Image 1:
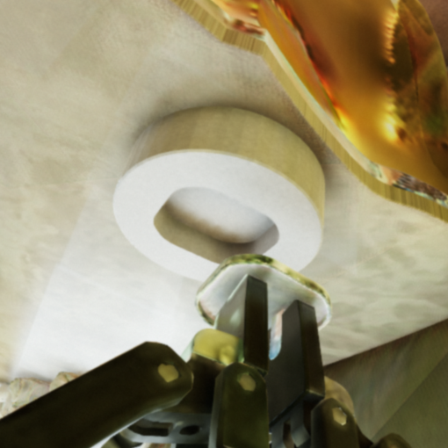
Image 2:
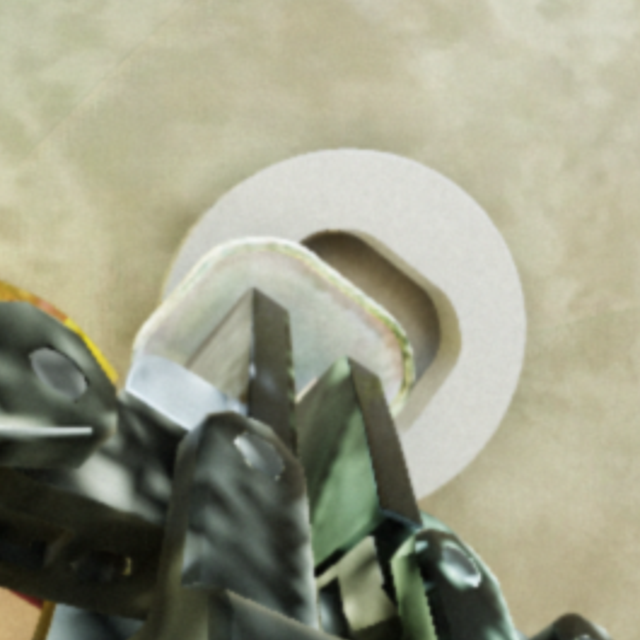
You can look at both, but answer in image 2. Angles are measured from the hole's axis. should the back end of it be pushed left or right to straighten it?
right

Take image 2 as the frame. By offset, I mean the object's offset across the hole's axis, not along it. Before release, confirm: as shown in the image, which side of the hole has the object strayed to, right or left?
Left

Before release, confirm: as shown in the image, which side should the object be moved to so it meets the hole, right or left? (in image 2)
Right

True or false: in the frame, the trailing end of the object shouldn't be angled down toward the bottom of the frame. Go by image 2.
True
